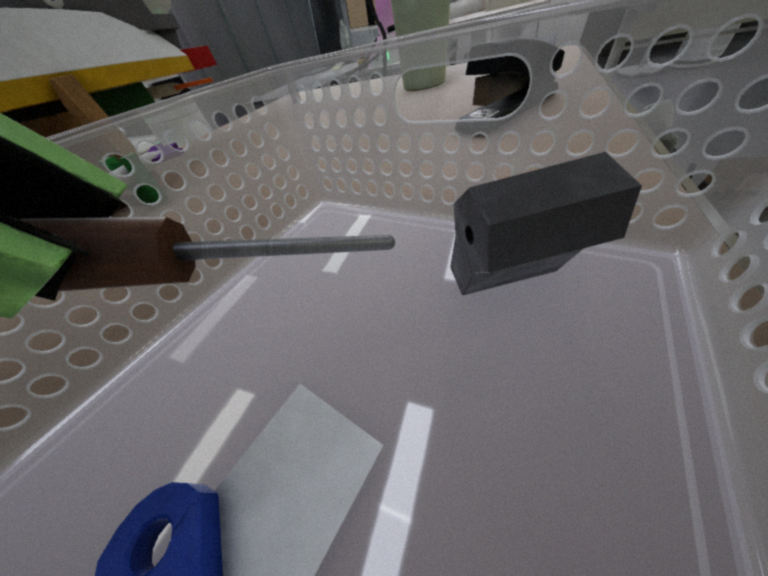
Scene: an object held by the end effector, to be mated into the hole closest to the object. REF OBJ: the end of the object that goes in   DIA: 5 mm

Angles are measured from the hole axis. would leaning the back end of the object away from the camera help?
yes

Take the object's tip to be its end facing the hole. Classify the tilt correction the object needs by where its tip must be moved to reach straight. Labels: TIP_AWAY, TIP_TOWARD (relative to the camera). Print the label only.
TIP_TOWARD

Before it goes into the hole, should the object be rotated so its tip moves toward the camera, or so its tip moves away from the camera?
It should be rotated so its tip moves toward the camera.

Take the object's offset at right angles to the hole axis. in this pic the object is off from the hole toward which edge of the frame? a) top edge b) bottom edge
a

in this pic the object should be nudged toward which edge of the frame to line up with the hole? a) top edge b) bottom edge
b

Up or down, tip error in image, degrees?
Down 11.2°

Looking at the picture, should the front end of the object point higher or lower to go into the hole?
higher

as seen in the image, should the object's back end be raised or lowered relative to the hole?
it should be lowered.

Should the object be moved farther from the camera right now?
No
